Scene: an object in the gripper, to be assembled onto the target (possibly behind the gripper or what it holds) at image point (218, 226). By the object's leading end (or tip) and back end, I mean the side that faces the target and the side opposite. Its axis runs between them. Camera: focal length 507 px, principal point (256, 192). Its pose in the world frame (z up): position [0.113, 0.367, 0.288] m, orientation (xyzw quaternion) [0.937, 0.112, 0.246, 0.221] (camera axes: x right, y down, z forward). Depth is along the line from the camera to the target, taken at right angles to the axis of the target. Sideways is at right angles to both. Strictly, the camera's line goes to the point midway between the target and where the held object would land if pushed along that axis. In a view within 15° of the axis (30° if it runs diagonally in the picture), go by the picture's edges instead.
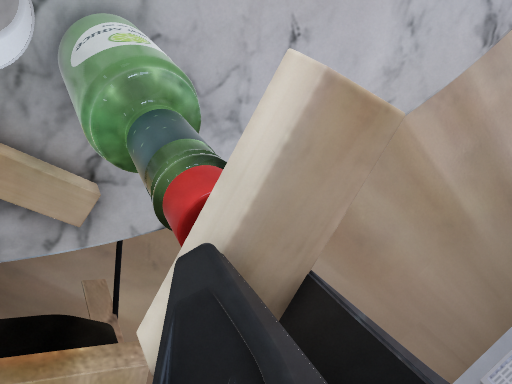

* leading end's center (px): (248, 214)
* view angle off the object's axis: 39.9°
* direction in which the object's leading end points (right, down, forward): [-0.43, -0.46, 0.78]
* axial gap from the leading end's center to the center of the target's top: 16.2 mm
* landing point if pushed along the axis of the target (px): (224, 183)
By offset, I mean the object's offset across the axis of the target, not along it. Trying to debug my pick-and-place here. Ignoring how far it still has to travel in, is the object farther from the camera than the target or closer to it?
Closer
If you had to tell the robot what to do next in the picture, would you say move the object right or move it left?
I'd say move it left.
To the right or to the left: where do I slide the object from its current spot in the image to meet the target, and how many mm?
To the left, 8.0 mm
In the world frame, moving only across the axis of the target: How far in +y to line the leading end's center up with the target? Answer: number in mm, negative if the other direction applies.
-13.2
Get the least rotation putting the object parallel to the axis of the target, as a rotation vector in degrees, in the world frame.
[1, -1, 0]
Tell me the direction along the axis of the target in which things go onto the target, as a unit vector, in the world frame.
[0.00, 0.00, -1.00]
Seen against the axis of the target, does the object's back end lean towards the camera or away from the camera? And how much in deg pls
0.1° towards
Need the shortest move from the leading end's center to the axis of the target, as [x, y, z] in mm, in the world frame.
[2.7, -13.2, 0.0]
